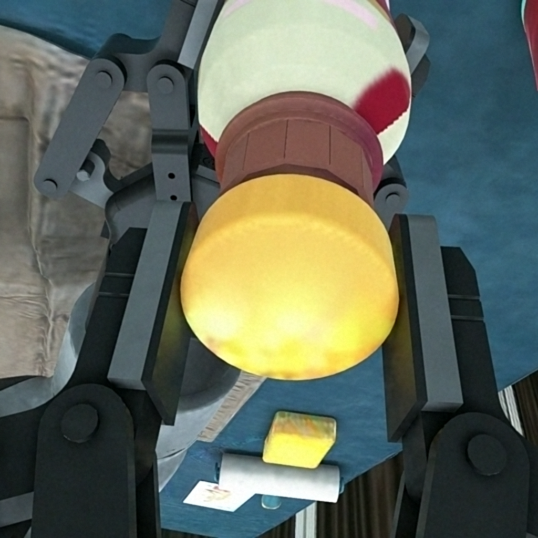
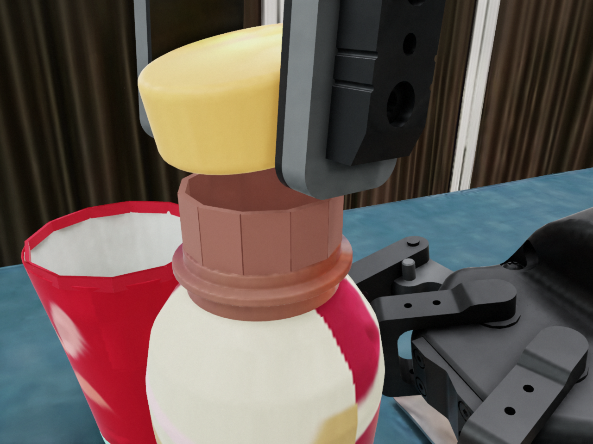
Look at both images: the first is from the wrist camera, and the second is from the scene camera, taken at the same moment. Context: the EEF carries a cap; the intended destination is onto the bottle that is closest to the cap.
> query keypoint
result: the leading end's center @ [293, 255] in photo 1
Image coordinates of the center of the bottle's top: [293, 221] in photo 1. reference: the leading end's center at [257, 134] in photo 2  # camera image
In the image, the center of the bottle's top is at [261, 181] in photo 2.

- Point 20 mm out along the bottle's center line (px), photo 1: [287, 297]
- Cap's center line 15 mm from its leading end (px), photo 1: [290, 306]
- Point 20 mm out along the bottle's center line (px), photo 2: [259, 80]
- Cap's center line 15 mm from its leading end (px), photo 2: [240, 56]
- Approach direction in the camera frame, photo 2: [-0.01, 0.91, 0.41]
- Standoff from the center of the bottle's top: 9.7 mm
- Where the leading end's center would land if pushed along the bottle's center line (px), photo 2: [258, 181]
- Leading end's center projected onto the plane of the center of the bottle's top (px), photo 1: [296, 220]
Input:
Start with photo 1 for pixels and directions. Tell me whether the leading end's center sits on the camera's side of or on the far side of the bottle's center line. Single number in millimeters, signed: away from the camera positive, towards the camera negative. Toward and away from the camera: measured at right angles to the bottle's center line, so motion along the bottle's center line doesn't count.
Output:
-0.4
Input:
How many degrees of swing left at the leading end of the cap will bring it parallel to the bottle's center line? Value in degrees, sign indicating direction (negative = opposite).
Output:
-0.5
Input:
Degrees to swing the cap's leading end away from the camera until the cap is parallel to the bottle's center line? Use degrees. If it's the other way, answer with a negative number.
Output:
-12.5
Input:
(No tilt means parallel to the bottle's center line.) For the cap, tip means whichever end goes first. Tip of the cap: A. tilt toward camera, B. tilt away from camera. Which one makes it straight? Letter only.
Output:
A
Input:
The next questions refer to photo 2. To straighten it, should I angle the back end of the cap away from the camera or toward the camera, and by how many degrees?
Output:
Away from the camera, 7.3 degrees
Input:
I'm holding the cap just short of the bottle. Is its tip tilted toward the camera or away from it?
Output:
Away from the camera.
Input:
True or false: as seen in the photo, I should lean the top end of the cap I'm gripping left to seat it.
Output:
False
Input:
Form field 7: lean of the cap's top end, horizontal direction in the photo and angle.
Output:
Left, 10.2°
